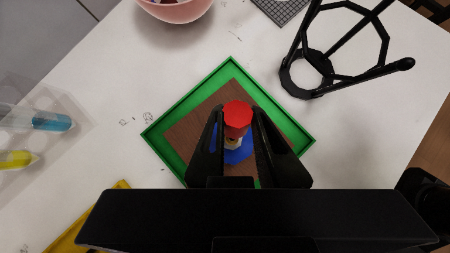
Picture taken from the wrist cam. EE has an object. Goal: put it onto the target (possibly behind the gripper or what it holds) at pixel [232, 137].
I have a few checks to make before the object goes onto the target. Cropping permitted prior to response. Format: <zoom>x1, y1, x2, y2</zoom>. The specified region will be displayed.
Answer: <zoom>190, 70, 290, 170</zoom>
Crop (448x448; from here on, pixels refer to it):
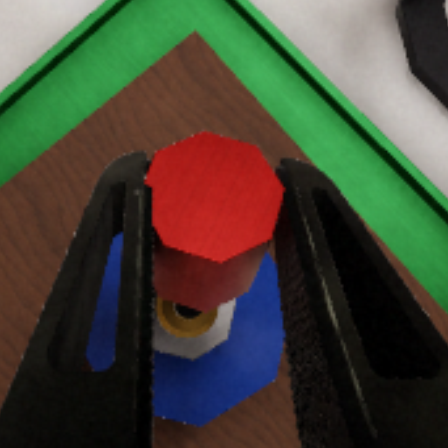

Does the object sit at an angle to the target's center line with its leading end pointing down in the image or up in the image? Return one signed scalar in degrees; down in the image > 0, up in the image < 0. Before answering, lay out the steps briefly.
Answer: Leading end at [199, 254]
20 mm back along its center line: [208, 211]
If it were straight, that would be at [206, 240]
The difference has a component of 29.3 px up in the image
At about 5.45 px/mm, that's 29.3 / 5.45 = 5.4 mm
Its tail end leans asin(5.4 / 20) = 16° that way, so its leading end points down in the image
Answer: 16

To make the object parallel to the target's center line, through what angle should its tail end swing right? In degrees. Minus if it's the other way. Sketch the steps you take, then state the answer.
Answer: Leading end at [199, 254]
20 mm back along its center line: [208, 211]
If it were straight, that would be at [206, 240]
The difference has a component of 2.2 px right
At about 5.49 px/mm, that's 2.2 / 5.49 = 0.4 mm
Its tail end leans asin(0.4 / 20) = 1° that way, so its leading end points left
Answer: -1

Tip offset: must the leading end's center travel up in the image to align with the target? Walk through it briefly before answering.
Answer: Leading end at [199, 254], target at [189, 304]
Gap along the axis ≈ 19.2 mm
Pushed straight on, it lands at [194, 264]
Its miss has a component of 40.0 px up in the image
Scale that way ≈ 4.19 px/mm
Offset = 40.0 / 4.19 = 9.5 mm
Answer: No

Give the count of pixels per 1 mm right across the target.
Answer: 4.2
